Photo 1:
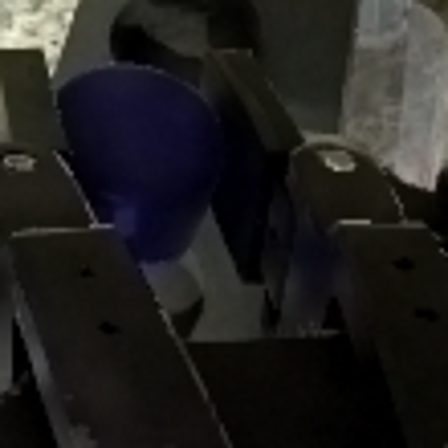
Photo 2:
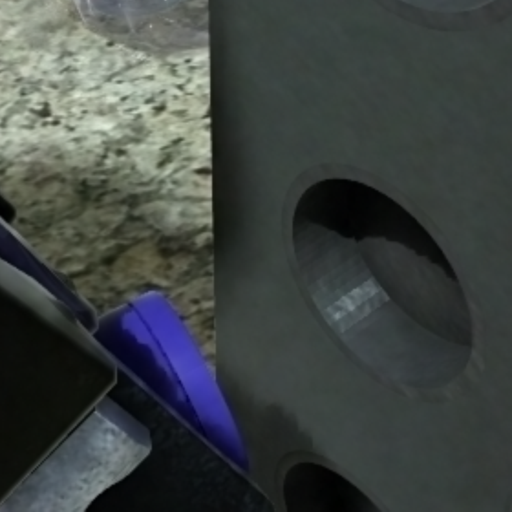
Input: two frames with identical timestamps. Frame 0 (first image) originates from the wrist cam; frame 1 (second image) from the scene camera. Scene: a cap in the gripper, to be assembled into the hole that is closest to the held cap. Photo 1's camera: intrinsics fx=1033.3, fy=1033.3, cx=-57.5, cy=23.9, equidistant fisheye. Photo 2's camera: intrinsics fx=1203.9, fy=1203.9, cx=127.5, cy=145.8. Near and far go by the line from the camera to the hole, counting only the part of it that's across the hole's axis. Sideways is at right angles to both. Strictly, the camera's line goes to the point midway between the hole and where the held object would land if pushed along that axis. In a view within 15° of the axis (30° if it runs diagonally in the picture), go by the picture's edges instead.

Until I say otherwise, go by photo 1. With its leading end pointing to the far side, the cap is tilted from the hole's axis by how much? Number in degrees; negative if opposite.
-2
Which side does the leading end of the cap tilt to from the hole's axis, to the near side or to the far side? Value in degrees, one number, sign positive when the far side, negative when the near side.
-2
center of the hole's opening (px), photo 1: [113, 295]
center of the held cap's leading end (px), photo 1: [115, 204]
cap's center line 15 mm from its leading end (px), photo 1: [130, 145]
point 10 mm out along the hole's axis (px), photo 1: [106, 270]
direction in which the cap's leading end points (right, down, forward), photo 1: [-0.04, 0.73, 0.68]
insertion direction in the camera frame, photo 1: [0.27, 0.66, 0.70]
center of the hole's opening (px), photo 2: [376, 284]
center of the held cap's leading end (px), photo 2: [200, 385]
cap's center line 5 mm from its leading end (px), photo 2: [168, 401]
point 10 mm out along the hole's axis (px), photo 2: [328, 317]
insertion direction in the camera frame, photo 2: [0.78, -0.42, 0.47]
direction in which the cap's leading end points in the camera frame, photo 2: [0.89, -0.42, 0.17]
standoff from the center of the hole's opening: 31 mm
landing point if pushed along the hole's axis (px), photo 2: [354, 280]
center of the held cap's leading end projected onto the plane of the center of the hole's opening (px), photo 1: [136, 289]
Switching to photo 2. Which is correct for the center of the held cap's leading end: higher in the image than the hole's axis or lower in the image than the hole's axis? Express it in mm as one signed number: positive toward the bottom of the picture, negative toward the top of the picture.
-2
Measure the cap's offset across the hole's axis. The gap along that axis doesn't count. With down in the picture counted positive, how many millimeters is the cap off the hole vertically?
-2 mm
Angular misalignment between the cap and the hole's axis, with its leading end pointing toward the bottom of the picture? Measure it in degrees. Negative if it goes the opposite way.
7
